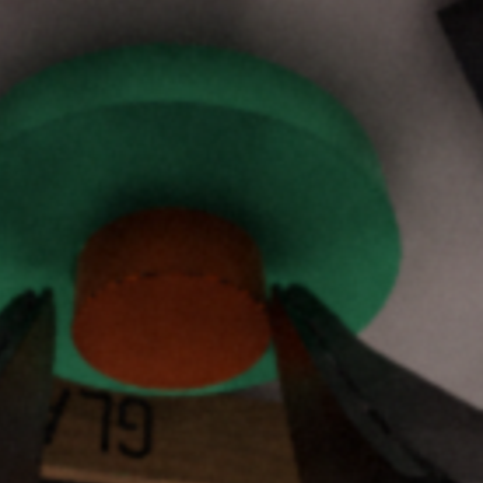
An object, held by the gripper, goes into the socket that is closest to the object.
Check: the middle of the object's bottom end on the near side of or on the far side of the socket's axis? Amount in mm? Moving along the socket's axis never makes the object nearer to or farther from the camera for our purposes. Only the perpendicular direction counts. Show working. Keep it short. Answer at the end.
Leading end at (169, 270), socket at (165, 277)
Gap along the axis ≈ 0.7 mm
Pushed straight in, it lands at (169, 267)
Its miss has a component of 10.3 px to the near side
Scale that way ≈ 3.18 px/mm
Offset = 10.3 / 3.18 = 3.2 mm
Final answer: 3.2 mm to the near side

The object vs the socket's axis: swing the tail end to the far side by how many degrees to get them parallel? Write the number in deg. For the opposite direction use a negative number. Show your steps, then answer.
If it were straight, the object would be seen about 52° from end-on
It's seen about 51° from end-on
Its tail end leans 52 - 51 = 1° to the near side, so its leading end points to the far side
Final answer: 1
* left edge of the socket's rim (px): (70, 276)
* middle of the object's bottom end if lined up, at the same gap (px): (165, 280)
